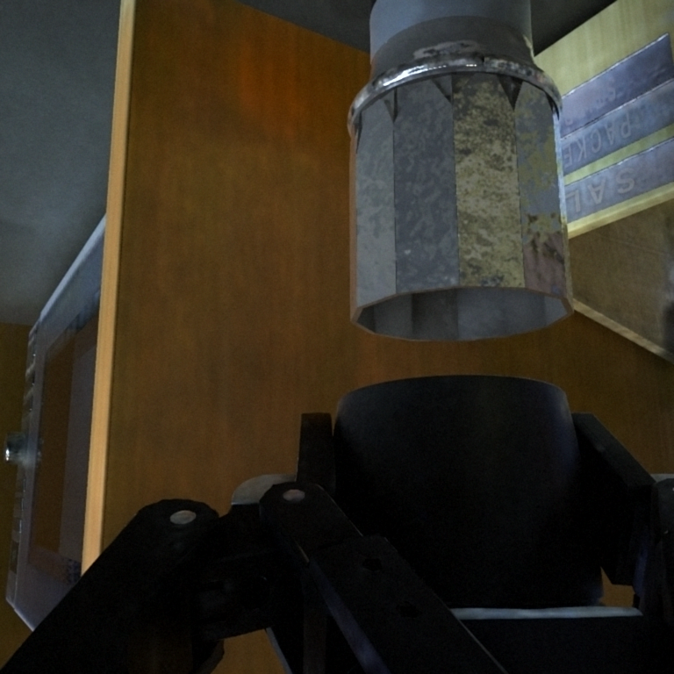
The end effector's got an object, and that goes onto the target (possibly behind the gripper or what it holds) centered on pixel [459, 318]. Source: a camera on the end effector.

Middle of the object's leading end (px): [449, 399]
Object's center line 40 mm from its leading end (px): [459, 584]
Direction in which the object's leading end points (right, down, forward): [-0.01, -0.96, 0.28]
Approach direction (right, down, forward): [-0.01, -0.97, 0.23]
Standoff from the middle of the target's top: 17.9 mm
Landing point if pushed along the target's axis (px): [445, 323]
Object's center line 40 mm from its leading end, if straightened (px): [457, 583]
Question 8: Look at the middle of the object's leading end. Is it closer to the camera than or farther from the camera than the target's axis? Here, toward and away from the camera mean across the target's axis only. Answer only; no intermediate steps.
Farther
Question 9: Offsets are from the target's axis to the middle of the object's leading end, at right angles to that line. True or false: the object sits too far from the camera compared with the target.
True
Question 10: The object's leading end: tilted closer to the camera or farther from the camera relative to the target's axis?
Farther
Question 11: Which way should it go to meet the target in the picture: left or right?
Right
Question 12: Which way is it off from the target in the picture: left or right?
Left
